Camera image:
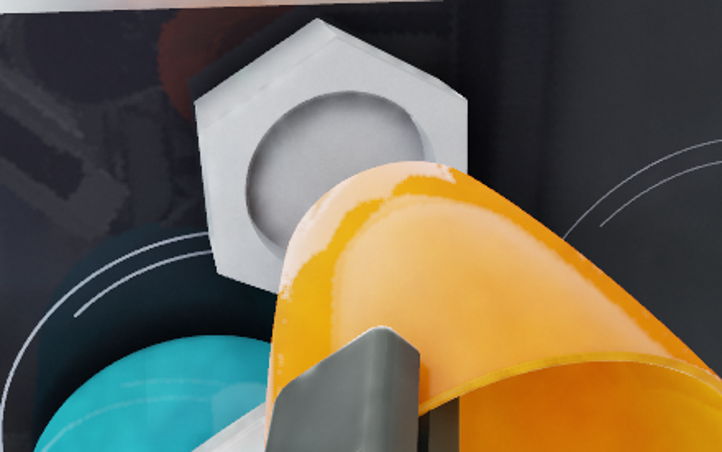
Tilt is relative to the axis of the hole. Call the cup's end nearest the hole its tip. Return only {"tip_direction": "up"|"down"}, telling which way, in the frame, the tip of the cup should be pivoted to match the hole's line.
{"tip_direction": "down"}
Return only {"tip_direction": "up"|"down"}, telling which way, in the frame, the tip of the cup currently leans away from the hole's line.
{"tip_direction": "up"}
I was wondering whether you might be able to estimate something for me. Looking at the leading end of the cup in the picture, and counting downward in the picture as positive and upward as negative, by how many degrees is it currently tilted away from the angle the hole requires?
-10°
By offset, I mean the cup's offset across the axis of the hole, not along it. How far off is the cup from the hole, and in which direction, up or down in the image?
7.0 mm up
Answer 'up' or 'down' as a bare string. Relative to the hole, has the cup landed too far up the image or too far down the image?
up
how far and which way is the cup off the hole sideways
3.1 mm left
